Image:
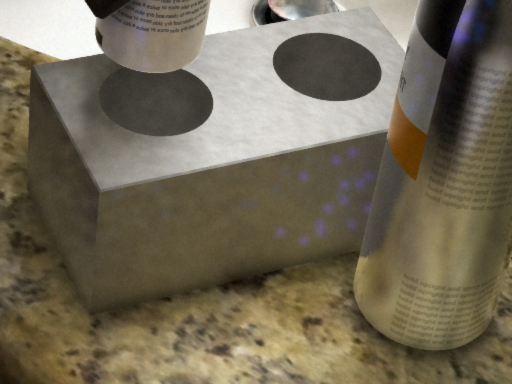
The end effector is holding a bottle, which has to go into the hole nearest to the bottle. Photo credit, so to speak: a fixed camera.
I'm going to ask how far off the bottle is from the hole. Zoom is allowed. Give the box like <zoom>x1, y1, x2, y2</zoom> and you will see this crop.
<zoom>40, 0, 270, 230</zoom>
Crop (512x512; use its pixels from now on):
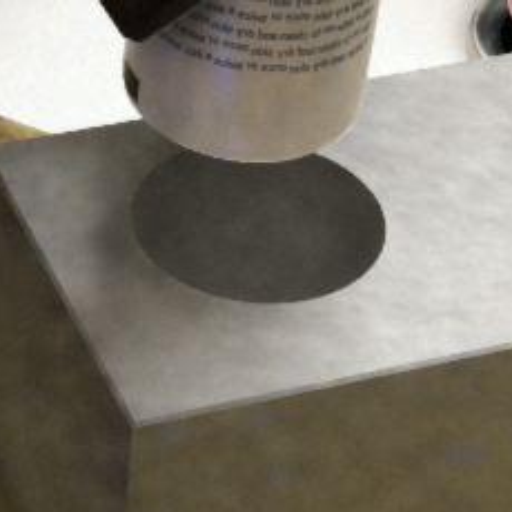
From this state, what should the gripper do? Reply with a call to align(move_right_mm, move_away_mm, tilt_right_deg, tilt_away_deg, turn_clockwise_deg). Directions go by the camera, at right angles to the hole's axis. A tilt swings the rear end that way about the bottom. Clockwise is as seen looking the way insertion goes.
align(4.7, -4.3, -2, -2, 0)
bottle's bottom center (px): (240, 100)
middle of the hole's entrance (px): (258, 220)
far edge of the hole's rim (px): (266, 141)
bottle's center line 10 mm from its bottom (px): (248, 47)
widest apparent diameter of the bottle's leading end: 228 px
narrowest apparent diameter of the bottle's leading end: 131 px
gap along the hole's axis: 20 mm
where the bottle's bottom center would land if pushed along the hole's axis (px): (230, 200)
